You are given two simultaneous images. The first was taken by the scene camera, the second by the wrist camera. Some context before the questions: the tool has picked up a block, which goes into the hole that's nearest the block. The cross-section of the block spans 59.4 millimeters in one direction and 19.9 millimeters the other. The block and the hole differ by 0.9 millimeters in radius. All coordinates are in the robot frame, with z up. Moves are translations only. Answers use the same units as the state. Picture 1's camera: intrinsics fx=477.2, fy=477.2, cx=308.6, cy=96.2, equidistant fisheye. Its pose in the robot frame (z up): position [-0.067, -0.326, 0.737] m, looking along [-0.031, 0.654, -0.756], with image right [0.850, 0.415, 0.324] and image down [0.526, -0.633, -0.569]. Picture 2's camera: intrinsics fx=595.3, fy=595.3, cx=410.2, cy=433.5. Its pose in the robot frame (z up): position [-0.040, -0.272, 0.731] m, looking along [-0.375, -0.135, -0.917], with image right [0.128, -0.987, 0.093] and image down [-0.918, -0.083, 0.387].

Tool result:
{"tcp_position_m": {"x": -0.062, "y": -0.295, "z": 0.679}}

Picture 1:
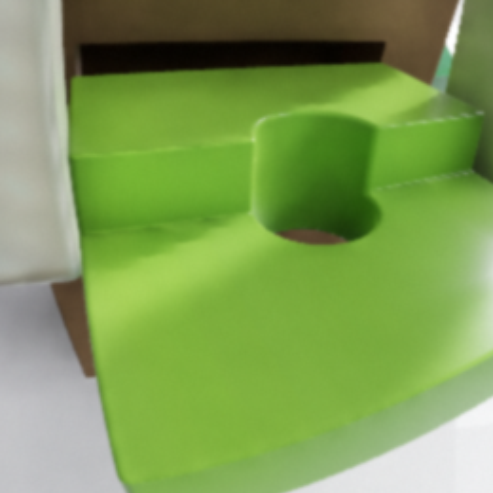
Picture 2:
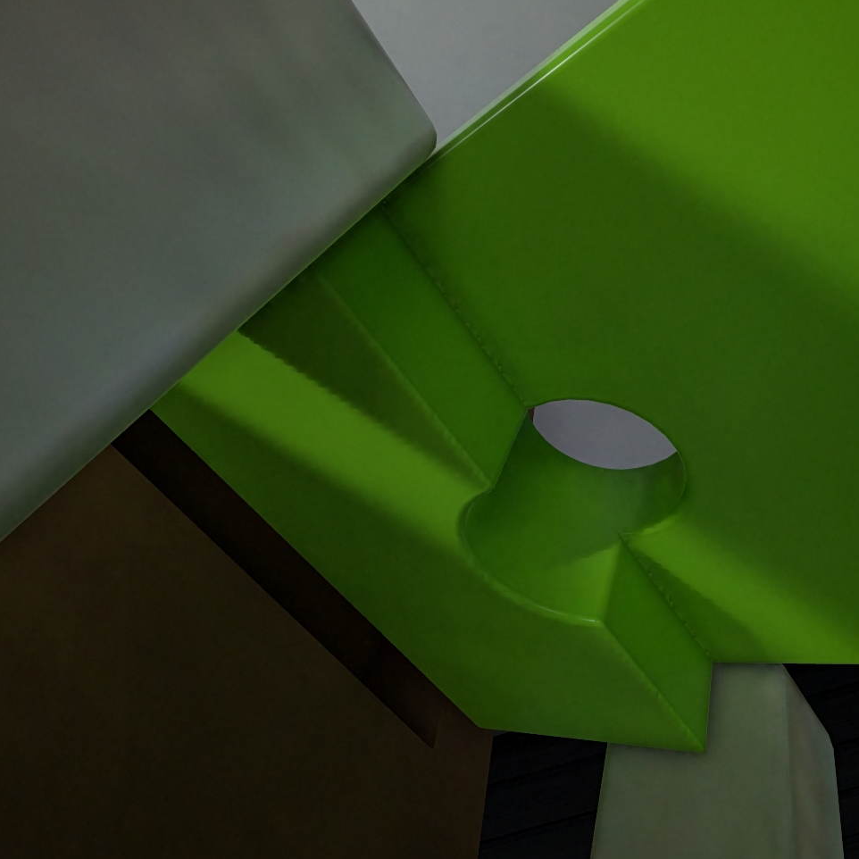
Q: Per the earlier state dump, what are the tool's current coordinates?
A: {"x": -0.062, "y": -0.295, "z": 0.679}
